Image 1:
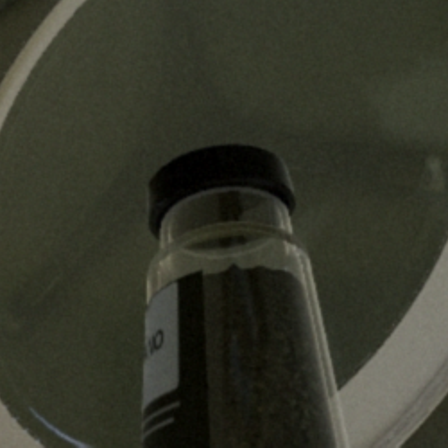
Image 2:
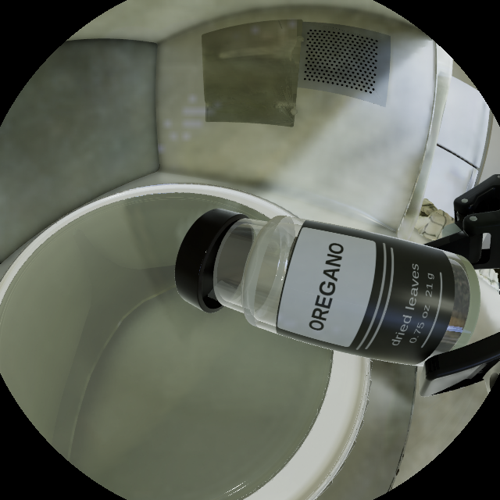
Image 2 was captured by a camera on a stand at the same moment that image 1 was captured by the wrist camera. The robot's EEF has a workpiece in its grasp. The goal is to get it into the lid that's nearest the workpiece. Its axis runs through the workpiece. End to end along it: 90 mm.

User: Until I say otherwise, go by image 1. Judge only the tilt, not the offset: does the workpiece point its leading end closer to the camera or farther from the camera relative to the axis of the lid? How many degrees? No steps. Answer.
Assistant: 6 deg farther
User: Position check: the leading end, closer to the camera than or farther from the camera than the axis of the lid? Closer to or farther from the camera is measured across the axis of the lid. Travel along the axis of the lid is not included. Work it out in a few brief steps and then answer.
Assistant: Image 1: leading end at (226,225), lid at (224,218)
Image 2: leading end at (240,263), lid at (230,265)
Let g be the gap along the axis, d the offset away from image 1's camera, and s the offset to the right in image 1
s ≈ 0.2 mm
In image 1 it looks 2.3 mm out along the axis: 0.89 g + 0.46 d = 2.3
In image 2 it looks -2.4 mm across the axis (down is positive): 0.95 d - 0.31 s = -2.4
Solving: g = 3.9 mm, d = -2.5 mm
So: Closer
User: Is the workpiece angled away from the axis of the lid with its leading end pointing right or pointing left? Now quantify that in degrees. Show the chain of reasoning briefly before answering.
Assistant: Leading end at (226,225)
50 mm back along its center line: (243,417)
If it were straight, that would be at (256,420)
The difference has a component of 12.4 px left
At about 4.45 px/mm, that's 12.4 / 4.45 = 2.8 mm
Its tail end leans asin(2.8 / 50) = 3° that way, so its leading end points right
So: 3 deg right
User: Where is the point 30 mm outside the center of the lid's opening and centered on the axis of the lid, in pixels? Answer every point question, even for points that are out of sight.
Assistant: (239,318)
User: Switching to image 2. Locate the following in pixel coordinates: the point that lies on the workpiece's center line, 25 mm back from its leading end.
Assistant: (299,278)
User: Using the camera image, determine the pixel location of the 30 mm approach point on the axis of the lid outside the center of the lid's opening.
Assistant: (298,291)
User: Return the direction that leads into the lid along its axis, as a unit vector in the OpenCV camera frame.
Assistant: [-0.89, -0.30, 0.34]
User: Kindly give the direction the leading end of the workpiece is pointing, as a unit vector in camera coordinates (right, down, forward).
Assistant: [-0.89, -0.20, 0.41]
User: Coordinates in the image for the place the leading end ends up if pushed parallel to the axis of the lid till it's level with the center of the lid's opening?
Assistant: (232,260)
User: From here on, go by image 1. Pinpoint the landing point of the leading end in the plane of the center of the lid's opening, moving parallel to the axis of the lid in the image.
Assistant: (224,214)
